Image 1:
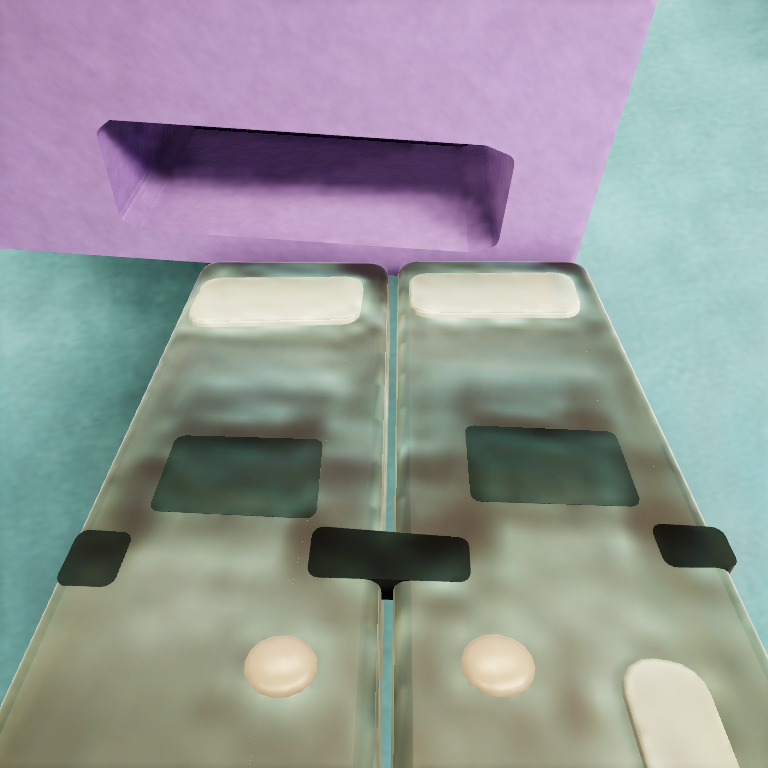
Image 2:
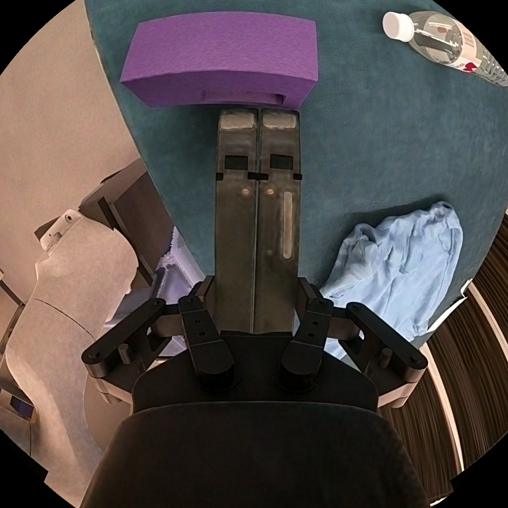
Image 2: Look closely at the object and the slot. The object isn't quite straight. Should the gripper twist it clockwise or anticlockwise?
clockwise
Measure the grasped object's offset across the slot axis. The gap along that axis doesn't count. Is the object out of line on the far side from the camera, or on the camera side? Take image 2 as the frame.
On the far side from the camera, 15.1 mm.
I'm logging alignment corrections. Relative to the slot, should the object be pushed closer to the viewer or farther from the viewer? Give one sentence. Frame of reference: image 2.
It should be pushed closer to the viewer.
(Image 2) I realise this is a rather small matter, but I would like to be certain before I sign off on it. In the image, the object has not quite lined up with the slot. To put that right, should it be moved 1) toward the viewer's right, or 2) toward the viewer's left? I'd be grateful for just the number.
2
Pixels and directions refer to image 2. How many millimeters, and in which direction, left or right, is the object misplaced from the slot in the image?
13.5 mm, right
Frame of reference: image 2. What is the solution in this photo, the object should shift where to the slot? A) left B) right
A
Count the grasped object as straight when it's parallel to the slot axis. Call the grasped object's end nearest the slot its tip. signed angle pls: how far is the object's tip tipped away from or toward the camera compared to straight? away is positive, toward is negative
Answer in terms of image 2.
+7°
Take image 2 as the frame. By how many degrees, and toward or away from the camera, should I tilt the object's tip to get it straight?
7 degrees, toward the camera.
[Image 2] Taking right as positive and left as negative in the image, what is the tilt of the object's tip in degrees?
-2°
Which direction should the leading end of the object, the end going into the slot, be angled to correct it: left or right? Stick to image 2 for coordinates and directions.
right
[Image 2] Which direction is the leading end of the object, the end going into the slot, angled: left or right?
left
